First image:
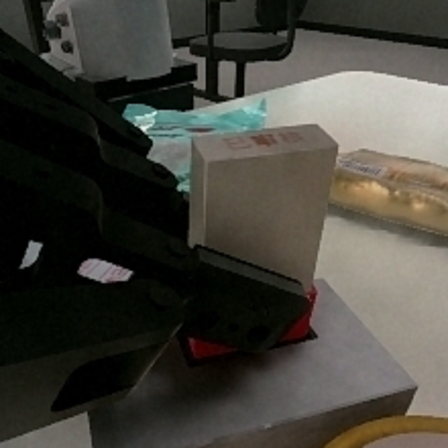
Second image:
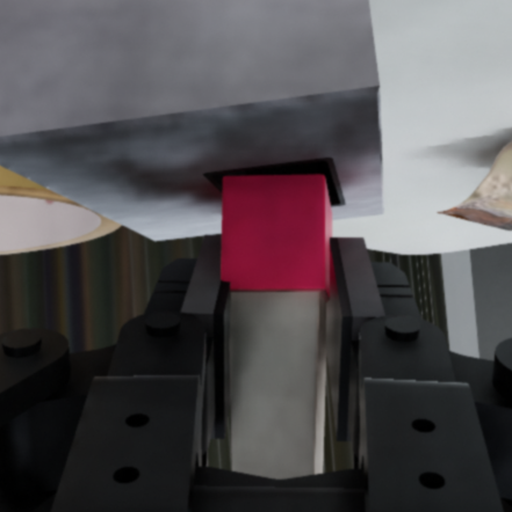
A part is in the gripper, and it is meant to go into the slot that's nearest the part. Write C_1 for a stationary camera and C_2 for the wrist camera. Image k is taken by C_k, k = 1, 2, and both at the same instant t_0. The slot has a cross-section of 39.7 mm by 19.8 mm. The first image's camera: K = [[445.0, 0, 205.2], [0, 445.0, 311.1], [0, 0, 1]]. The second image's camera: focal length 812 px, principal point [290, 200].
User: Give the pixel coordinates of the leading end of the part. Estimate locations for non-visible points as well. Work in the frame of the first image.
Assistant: [243, 327]
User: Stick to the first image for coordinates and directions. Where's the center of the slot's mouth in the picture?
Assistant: [243, 330]
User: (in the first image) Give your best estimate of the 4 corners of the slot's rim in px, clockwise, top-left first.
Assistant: [177, 323], [286, 301], [312, 337], [194, 364]
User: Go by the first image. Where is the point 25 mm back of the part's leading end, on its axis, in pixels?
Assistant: [250, 269]
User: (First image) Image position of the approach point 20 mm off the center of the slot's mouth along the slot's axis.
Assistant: [247, 281]
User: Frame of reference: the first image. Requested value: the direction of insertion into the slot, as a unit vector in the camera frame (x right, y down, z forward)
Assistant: [0.00, 0.77, 0.64]
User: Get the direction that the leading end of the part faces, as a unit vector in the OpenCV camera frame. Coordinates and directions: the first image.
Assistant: [-0.02, 0.70, 0.71]
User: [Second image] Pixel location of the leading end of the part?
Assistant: [283, 197]
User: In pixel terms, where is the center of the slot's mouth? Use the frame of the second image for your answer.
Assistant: [283, 191]
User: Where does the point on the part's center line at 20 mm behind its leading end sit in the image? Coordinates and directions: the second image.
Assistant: [283, 302]
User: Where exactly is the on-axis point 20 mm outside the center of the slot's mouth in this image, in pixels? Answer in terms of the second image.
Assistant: [293, 295]
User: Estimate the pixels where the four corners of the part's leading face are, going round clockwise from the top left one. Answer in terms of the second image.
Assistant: [221, 175], [324, 173], [332, 214], [251, 215]
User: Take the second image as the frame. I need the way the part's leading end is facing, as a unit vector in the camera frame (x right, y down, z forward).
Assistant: [0.00, -0.98, 0.20]
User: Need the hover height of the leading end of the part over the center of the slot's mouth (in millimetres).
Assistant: 1.2
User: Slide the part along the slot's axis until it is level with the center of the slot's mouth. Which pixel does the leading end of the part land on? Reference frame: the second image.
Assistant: [282, 191]
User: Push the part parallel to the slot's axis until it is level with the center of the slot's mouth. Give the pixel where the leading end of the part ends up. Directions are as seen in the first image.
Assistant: [243, 330]
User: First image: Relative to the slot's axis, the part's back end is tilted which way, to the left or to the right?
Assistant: right
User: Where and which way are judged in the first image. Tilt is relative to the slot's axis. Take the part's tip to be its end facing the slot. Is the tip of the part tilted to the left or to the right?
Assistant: The tip is tilted to the left.
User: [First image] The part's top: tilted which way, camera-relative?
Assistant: Toward the camera.
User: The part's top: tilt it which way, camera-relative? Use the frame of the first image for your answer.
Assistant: Away from the camera.
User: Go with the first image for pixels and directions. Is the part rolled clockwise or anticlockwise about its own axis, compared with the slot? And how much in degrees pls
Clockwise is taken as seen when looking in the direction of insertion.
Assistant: 2° clockwise
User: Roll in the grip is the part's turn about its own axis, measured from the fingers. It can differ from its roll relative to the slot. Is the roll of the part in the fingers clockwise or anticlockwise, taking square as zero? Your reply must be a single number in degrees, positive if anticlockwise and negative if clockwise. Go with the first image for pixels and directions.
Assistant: +5
